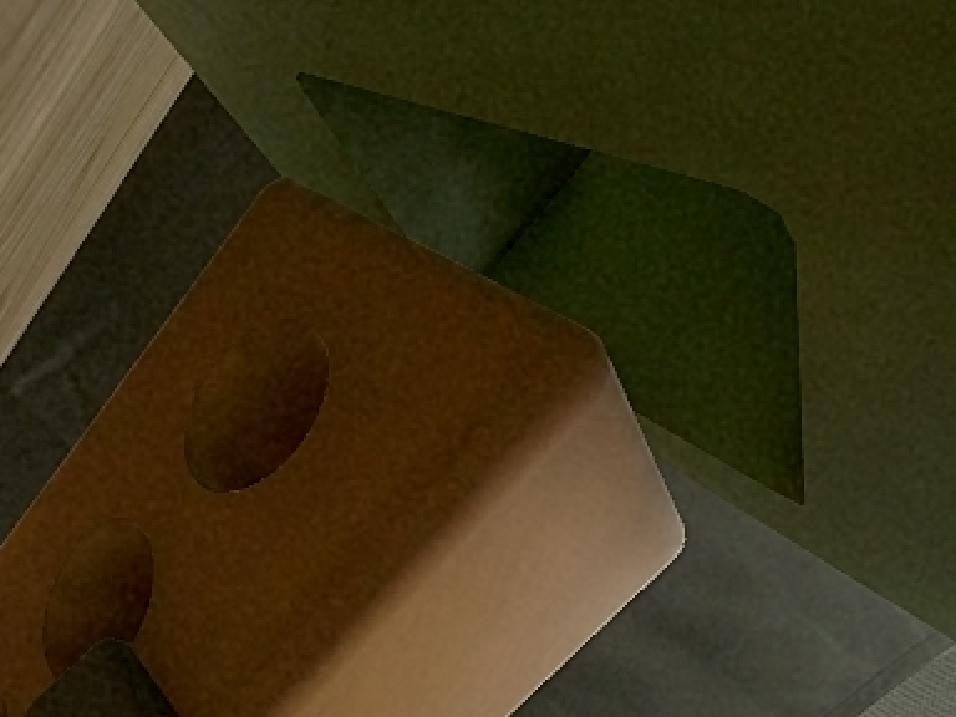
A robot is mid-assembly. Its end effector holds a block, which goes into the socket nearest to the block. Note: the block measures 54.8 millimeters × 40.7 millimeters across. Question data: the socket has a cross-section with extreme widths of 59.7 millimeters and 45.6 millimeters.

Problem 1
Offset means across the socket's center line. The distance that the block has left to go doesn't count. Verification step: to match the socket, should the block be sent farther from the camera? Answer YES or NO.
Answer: NO

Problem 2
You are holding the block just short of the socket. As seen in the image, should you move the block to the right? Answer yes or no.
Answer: Yes
